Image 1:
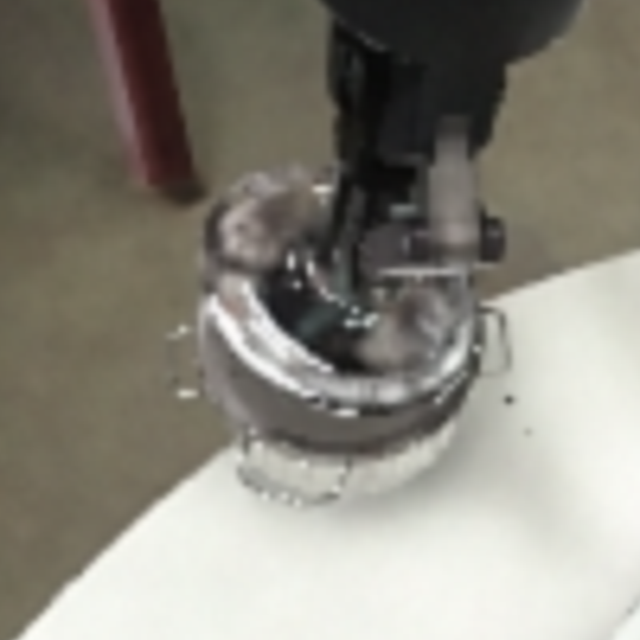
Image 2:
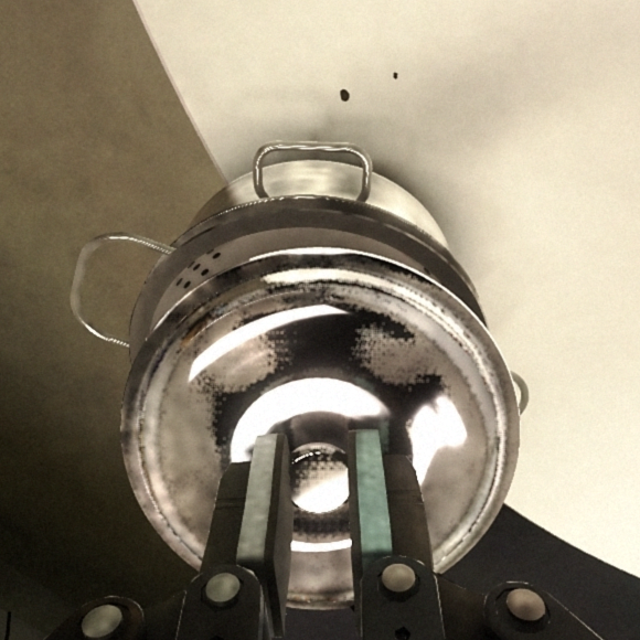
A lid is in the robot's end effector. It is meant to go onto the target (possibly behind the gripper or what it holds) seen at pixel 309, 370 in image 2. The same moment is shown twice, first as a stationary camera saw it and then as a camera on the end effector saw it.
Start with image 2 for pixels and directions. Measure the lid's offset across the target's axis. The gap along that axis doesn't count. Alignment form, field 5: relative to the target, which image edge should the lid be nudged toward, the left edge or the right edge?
Left edge

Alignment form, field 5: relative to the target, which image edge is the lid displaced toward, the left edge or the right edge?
Right edge

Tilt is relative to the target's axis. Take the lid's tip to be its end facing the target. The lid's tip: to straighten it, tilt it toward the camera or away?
Toward, by 21°.

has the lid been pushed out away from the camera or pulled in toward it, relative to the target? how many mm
pulled in toward the camera, 2 mm

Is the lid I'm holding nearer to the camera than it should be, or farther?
It's nearer than it should be.
